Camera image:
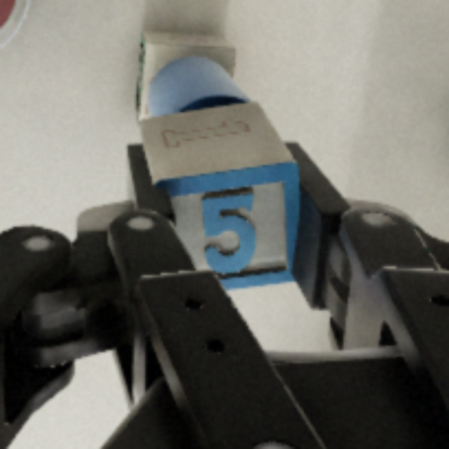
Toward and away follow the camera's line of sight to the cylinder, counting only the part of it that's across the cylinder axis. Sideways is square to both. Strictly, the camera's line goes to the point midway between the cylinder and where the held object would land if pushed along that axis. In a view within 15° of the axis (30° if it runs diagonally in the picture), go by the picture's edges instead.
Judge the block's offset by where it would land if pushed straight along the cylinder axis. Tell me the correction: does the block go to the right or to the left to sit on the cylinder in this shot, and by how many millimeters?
To the right, 5 millimeters
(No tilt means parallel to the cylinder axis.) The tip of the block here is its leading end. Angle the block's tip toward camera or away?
away
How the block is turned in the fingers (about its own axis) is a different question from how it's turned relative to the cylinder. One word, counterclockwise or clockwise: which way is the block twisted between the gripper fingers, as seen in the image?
counterclockwise
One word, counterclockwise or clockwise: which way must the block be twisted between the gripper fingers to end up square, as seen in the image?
clockwise
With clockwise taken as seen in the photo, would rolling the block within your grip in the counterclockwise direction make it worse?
Yes
